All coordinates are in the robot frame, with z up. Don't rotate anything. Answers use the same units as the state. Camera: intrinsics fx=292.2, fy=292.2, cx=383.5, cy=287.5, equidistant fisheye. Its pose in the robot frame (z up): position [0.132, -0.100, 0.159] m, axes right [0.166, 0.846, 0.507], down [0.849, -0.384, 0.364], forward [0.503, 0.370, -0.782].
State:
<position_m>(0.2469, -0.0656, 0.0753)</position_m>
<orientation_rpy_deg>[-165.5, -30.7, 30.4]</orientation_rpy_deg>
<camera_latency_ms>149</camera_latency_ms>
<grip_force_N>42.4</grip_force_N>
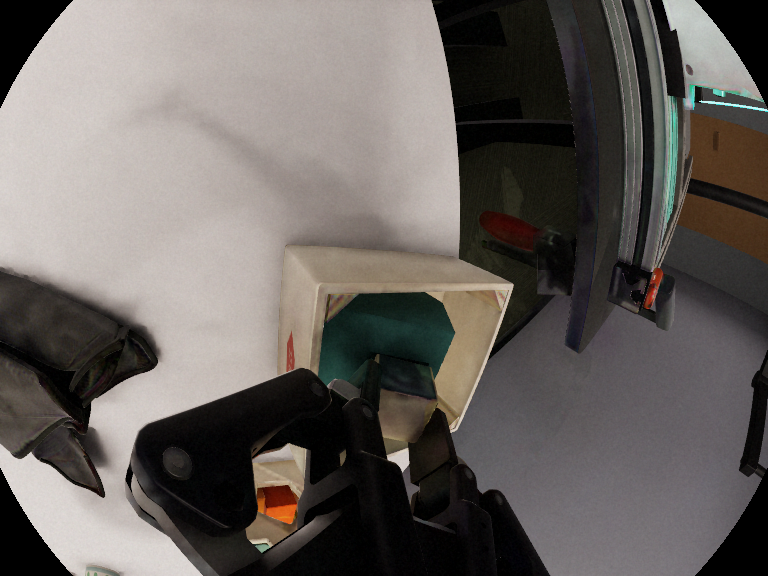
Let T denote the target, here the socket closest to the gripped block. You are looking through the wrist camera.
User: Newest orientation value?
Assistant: [-165.5, -30.7, 30.4]

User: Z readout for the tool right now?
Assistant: 0.0753 m

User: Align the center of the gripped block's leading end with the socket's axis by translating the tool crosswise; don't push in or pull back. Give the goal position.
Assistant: (0.2488, -0.0679, 0.0743)
